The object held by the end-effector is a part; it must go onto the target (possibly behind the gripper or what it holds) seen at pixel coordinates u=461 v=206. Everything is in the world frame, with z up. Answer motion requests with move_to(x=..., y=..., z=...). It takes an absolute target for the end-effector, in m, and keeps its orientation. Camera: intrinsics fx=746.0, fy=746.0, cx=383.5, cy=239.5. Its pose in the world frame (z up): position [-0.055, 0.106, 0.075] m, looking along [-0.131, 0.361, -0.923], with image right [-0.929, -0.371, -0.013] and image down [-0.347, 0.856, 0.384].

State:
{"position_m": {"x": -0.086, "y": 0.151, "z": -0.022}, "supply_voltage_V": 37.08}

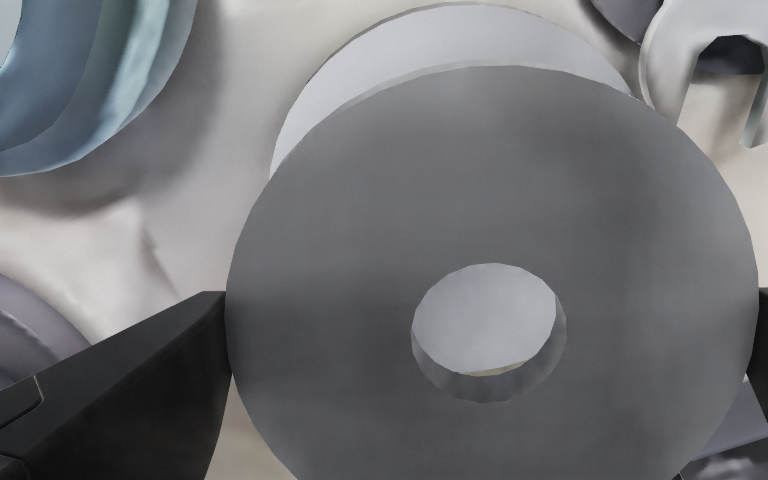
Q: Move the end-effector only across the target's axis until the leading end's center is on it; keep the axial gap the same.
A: move_to(x=-0.084, y=0.148, z=-0.022)
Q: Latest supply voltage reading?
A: 37.08 V
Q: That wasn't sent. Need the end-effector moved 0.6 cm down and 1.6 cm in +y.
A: move_to(x=-0.086, y=0.167, z=-0.028)
